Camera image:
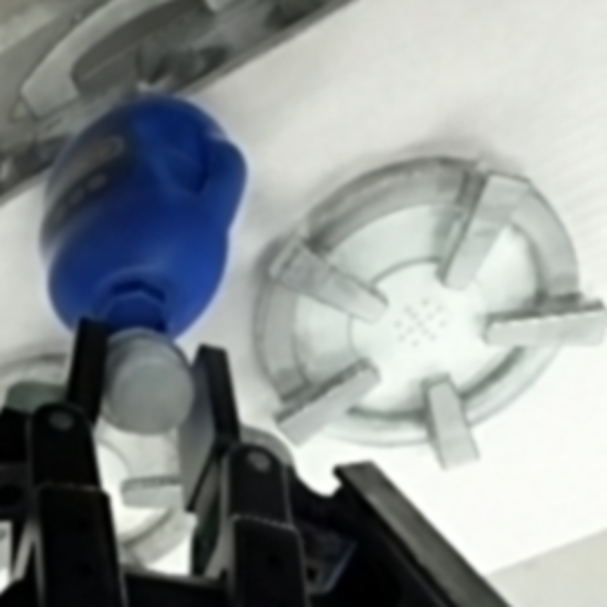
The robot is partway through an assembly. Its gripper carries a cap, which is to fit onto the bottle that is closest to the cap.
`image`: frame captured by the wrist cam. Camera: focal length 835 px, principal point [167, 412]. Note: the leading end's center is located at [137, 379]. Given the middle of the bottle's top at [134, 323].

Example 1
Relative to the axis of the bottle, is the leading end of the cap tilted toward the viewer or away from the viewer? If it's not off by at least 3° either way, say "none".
Away
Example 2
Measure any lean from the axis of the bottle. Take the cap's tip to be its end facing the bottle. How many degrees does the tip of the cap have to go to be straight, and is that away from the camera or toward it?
26.1°, toward the camera
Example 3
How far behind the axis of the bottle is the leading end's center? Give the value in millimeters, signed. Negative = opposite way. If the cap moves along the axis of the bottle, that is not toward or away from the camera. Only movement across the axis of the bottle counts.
0.0
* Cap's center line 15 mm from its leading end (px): [146, 387]
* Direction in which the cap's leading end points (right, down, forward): [-0.16, -0.17, 0.97]
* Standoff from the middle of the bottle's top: 26.6 mm
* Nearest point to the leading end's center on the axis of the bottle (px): [136, 379]
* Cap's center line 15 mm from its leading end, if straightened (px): [138, 415]
